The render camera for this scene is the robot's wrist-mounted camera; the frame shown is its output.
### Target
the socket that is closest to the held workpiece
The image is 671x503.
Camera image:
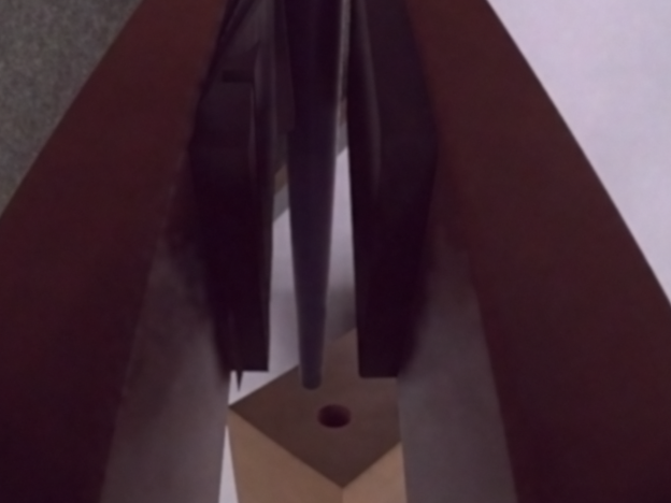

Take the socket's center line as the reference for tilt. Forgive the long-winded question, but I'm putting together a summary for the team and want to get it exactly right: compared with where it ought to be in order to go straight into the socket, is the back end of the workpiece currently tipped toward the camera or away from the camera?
Toward

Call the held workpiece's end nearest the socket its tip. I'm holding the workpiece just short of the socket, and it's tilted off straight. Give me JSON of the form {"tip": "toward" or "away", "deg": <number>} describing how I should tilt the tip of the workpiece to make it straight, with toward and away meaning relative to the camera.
{"tip": "toward", "deg": 18}
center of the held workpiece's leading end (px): (311, 385)
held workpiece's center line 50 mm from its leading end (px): (310, 202)

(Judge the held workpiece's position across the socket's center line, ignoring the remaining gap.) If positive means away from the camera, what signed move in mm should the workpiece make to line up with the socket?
+4 mm
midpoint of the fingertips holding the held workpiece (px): (316, 21)
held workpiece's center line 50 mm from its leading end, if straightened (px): (308, 146)
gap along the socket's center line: 12 mm

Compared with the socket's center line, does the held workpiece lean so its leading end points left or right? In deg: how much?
left, 1 degree
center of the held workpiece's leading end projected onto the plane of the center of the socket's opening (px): (312, 427)
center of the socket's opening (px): (334, 416)

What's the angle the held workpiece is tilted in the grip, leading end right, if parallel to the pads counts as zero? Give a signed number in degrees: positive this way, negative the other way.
0
